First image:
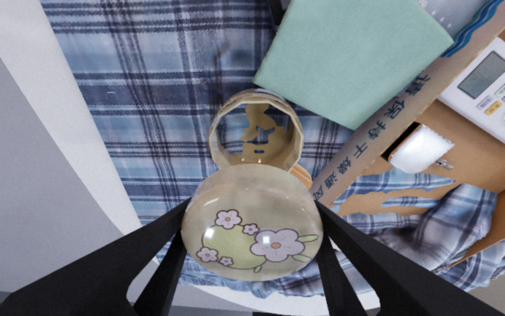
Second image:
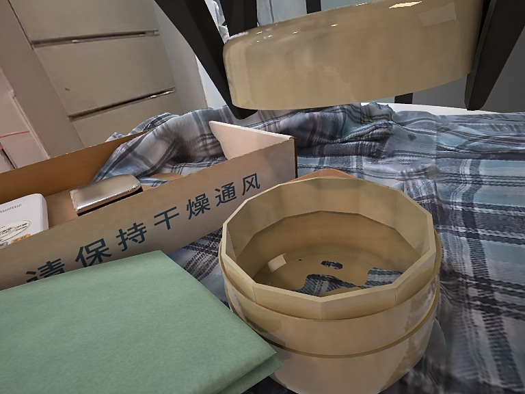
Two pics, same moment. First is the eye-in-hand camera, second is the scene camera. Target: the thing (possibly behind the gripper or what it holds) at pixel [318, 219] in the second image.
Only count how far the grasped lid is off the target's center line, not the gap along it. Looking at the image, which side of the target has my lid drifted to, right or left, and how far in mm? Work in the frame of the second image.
Right, 9.0 mm
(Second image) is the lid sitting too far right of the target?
yes
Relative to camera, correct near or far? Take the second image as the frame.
Near
